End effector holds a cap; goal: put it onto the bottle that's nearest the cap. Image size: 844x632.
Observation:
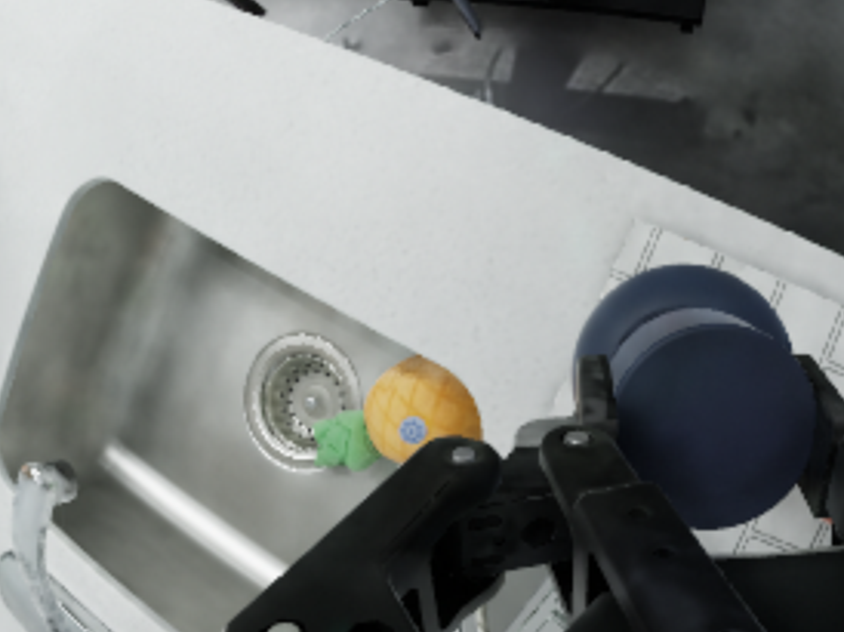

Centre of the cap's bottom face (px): (693, 399)
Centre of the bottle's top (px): (679, 377)
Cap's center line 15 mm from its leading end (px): (704, 415)
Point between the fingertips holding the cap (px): (693, 390)
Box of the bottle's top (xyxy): [609, 307, 749, 447]
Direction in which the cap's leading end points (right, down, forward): [-0.01, -0.05, 1.00]
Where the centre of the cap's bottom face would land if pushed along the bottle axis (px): (694, 396)
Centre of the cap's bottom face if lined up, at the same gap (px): (677, 377)
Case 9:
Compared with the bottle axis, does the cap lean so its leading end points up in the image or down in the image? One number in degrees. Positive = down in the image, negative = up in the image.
-11
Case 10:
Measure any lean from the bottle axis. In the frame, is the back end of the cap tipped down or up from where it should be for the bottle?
down
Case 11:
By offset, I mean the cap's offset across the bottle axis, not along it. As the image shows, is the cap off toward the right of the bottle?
Yes
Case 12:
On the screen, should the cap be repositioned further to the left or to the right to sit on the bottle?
It should be repositioned further to the left.
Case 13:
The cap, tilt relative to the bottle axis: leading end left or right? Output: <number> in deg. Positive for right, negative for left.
-9
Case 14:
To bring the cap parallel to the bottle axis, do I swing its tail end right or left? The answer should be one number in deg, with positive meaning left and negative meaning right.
+9
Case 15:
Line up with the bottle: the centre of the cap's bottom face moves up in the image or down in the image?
Up
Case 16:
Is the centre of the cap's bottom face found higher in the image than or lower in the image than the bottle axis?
Lower
